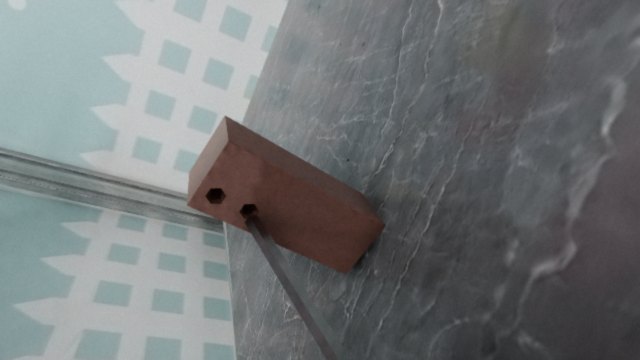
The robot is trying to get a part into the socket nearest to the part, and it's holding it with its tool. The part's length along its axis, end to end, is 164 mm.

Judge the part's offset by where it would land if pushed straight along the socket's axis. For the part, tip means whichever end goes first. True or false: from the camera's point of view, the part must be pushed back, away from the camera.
False

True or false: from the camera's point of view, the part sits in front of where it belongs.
False

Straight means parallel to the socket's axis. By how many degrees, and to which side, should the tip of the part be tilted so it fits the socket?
13° to the right

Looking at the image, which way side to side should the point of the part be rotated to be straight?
Right

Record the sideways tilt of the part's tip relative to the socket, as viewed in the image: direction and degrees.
Left, 13°

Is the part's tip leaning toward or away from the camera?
It's leaning toward the camera.

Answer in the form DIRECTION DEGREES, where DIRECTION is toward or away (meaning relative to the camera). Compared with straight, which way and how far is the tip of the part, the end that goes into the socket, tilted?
toward 4
